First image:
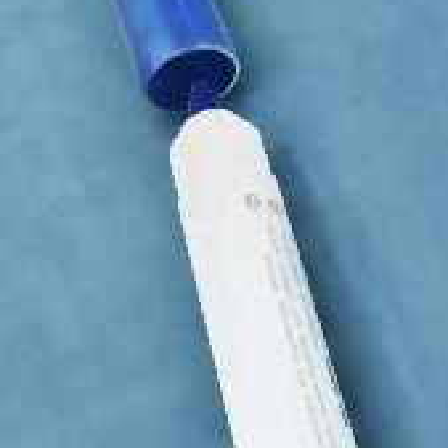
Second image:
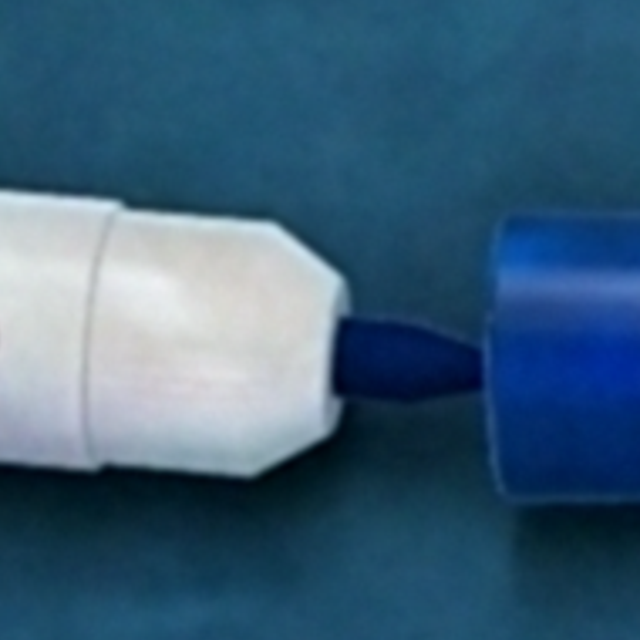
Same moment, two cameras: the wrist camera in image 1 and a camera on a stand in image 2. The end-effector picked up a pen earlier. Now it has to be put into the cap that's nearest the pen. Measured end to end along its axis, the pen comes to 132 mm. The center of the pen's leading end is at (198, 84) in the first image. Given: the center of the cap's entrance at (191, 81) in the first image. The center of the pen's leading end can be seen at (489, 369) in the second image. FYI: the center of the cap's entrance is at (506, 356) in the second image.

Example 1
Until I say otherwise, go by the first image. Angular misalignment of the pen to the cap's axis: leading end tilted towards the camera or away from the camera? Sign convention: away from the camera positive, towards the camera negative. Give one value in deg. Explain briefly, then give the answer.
If it were straight, the pen would be seen about 55° from end-on
It's seen about 51° from end-on
Its rear end leans 55 - 51 = 4° towards the camera, so its leading end points away from the camera
Answer: 4

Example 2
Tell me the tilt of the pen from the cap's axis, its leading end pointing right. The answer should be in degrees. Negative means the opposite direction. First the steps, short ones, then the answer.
Leading end at (198, 84)
50 mm back along its center line: (280, 393)
If it were straight, that would be at (312, 391)
The difference has a component of 30.0 px left
At about 8.01 px/mm, that's 30.0 / 8.01 = 3.7 mm
Its rear end leans asin(3.7 / 50) = 4° that way, so its leading end points right
Answer: 4

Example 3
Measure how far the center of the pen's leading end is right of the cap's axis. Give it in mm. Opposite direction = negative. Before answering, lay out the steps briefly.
Leading end at (198, 84), cap at (191, 81)
Gap along the axis ≈ 0.9 mm
Pushed straight in, it lands at (196, 79)
Its miss has a component of 5.0 px right
Scale that way ≈ 6.77 px/mm
Offset = 5.0 / 6.77 = 0.7 mm
Answer: 0.7

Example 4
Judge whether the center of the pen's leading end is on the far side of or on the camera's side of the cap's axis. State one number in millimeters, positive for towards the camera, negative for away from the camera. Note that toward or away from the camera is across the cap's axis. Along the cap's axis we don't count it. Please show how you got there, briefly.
The first image: leading end at (198, 84), cap at (191, 81)
The second image: leading end at (489, 369), cap at (506, 356)
Let g be the gap along the axis, d the offset away from the first image's camera, and s the offset to the right in the first image
s ≈ 0.7 mm
In the first image it looks 0.7 mm out along the axis: 0.81 g + 0.58 d = 0.7
In the second image it looks 0.9 mm out along the axis: 0.99 g - 0.13 d + 0.06 s = 0.9
Solving: g = 0.9 mm, d = 0.0 mm
Answer: 0.0
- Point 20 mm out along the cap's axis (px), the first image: (232, 192)
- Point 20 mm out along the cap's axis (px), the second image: (129, 358)
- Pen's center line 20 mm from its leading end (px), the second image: (111, 336)
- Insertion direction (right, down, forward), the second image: [0.98, -0.01, -0.18]
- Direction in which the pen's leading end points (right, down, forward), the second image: [0.98, 0.08, -0.15]
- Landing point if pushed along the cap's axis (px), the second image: (505, 369)
